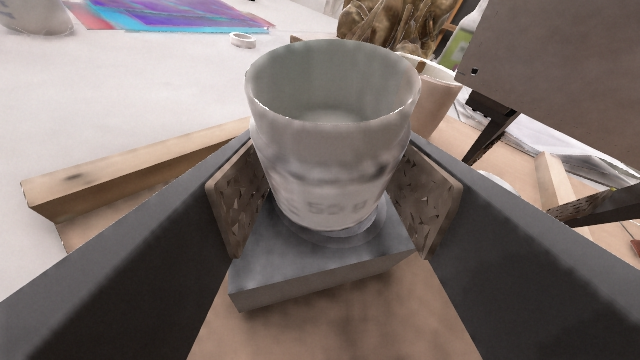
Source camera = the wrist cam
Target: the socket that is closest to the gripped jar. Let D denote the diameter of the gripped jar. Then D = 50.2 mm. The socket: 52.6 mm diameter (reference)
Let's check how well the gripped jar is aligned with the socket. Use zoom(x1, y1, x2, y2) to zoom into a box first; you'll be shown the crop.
zoom(200, 0, 540, 340)
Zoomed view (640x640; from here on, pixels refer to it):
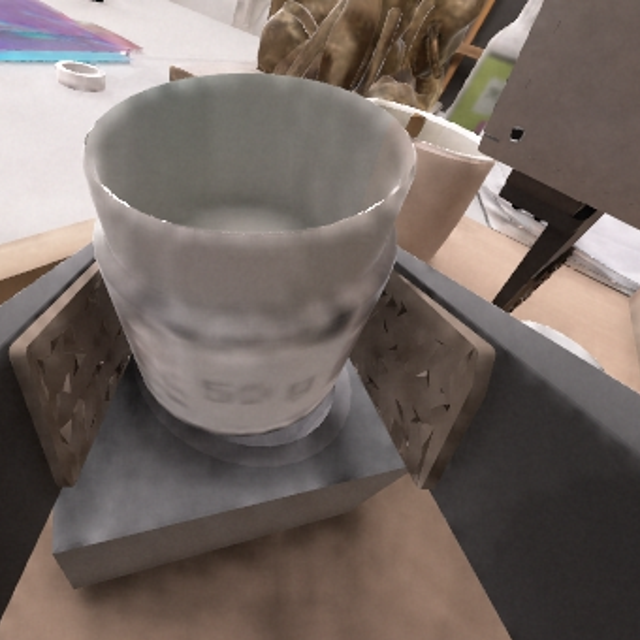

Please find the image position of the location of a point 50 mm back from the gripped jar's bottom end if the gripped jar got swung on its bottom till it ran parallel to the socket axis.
[317, 128]

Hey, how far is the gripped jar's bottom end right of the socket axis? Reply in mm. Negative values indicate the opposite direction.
-3.6

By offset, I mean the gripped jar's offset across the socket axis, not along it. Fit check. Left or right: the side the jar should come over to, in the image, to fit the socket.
Right

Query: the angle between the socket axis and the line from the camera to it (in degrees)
42°

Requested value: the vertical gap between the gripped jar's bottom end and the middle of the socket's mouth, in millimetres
10.1 mm

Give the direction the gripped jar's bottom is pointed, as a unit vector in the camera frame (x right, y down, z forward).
[0.01, 0.58, 0.81]

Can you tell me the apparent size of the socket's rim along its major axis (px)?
188 px

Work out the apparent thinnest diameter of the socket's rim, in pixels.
141 px

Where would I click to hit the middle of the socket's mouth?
[246, 358]

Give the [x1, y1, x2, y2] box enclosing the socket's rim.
[152, 296, 333, 446]

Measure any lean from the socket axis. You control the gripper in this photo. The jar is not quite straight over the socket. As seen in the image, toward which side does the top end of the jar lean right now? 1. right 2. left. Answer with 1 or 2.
2

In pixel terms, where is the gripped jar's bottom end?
[238, 342]

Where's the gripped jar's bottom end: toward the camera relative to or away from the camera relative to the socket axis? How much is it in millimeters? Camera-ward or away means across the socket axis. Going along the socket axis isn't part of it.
toward, 5.0 mm

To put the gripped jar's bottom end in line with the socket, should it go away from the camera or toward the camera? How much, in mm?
away, 5.0 mm

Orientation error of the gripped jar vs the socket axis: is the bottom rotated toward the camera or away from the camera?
away

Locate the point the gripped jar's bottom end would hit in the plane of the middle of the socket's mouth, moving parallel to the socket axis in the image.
[229, 366]
